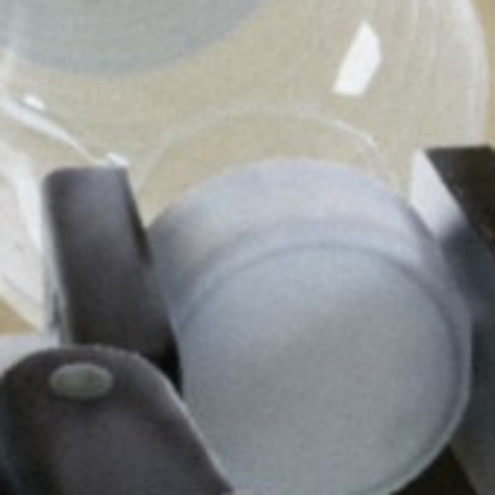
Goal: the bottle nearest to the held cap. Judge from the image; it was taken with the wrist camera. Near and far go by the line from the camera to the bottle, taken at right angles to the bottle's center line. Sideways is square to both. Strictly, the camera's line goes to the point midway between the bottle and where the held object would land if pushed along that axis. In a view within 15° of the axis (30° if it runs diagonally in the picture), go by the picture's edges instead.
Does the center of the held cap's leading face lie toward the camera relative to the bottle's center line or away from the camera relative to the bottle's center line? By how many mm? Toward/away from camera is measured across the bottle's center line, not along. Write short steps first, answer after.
Leading end at [280, 312], bottle at [260, 241]
Gap along the axis ≈ 17.9 mm
Pushed straight on, it lands at [244, 225]
Its miss has a component of 21.3 px toward the camera
Scale that way ≈ 9.73 px/mm
Offset = 21.3 / 9.73 = 2.2 mm
=> toward, 2.2 mm
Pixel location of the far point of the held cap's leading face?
[337, 446]
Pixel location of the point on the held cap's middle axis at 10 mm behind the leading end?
[304, 369]
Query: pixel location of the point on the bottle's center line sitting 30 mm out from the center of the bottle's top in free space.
[328, 400]
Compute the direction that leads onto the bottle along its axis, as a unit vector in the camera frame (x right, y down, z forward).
[-0.10, -0.37, 0.92]
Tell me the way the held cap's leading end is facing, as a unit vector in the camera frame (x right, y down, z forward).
[-0.10, -0.37, 0.92]
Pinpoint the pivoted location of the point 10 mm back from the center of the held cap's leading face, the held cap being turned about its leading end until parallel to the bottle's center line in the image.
[304, 369]
